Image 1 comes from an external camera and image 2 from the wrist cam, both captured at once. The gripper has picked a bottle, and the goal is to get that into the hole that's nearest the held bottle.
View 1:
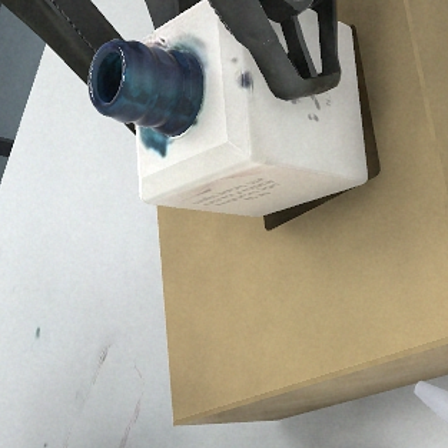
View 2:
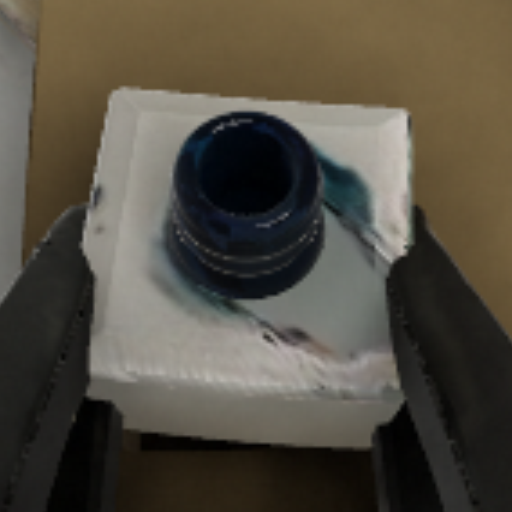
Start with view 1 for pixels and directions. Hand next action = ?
Tilt the bottle's back end 3° toward the top of the picture and 4° to the far side, pivoting on its leading end. Turn it 8° counterclockwise, as seen from its back end. Then guide it straight in.
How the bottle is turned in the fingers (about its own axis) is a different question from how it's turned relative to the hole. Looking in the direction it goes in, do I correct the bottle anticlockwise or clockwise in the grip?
anticlockwise
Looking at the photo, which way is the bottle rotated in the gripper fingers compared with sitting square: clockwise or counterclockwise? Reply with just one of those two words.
clockwise
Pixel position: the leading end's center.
x=303, y=126
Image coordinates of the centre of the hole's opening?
x=308, y=131
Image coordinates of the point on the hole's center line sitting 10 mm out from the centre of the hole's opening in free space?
x=268, y=117
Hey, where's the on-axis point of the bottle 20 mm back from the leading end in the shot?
x=220, y=105
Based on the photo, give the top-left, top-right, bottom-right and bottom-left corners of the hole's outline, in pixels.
x=248, y=95, x=354, y=21, x=381, y=173, x=265, y=232
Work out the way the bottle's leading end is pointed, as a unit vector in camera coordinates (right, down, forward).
[0.64, 0.05, 0.77]
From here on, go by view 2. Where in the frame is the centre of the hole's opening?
x=253, y=320
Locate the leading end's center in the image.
x=249, y=320
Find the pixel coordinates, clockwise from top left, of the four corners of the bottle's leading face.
x=138, y=194, x=383, y=213, x=376, y=450, x=102, y=427
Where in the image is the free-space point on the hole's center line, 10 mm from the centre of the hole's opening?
x=255, y=301
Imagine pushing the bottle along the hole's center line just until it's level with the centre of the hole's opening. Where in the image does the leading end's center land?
x=249, y=322
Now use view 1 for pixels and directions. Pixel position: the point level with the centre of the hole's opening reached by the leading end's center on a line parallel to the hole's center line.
x=310, y=128
